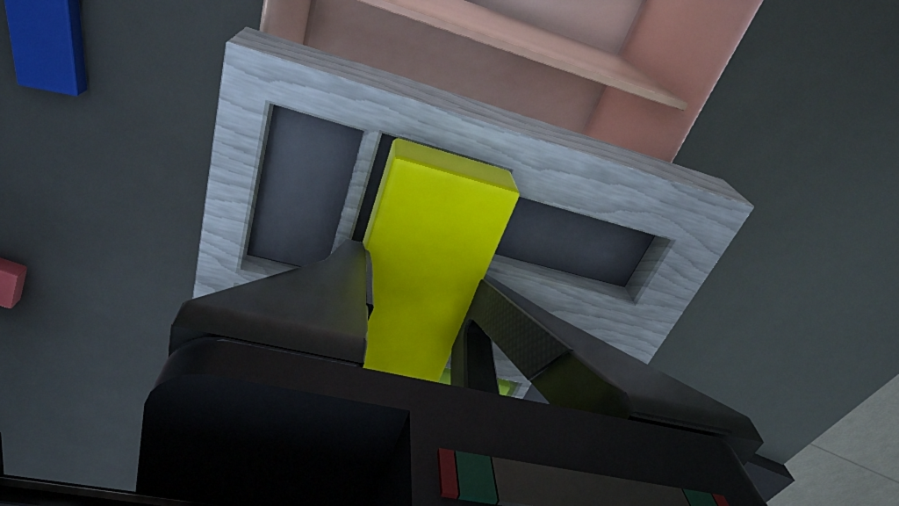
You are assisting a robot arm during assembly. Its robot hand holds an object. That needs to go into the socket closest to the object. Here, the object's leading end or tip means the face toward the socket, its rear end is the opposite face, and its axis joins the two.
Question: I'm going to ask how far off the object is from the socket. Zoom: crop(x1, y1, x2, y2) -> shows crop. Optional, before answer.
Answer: crop(220, 0, 630, 410)
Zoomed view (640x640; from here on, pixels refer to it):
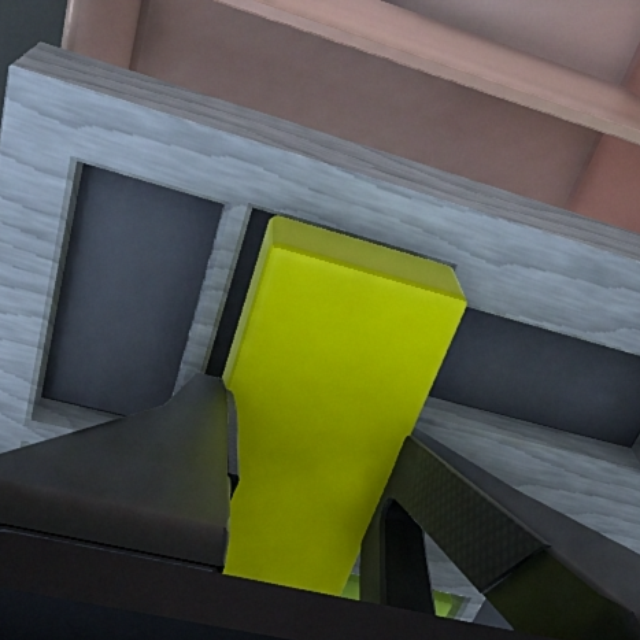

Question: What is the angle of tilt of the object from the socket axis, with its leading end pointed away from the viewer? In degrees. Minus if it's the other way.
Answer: 1
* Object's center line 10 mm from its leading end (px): (309, 435)

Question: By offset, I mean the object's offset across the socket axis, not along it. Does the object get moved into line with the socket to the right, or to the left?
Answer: left

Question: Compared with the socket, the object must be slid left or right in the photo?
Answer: Left
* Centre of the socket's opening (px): (295, 403)
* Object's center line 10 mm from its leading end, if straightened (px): (308, 436)
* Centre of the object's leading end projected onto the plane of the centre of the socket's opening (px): (306, 392)
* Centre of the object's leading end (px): (307, 401)
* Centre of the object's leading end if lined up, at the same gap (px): (296, 412)

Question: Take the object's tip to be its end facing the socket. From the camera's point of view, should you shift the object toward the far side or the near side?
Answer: The far side

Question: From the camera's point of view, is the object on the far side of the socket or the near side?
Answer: The near side

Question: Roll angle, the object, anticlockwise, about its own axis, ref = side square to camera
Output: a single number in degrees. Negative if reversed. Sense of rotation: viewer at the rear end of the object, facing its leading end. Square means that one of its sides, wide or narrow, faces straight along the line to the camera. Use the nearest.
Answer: -20
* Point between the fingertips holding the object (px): (297, 435)

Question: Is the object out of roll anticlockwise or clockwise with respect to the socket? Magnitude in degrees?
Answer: 0°
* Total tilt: 1°
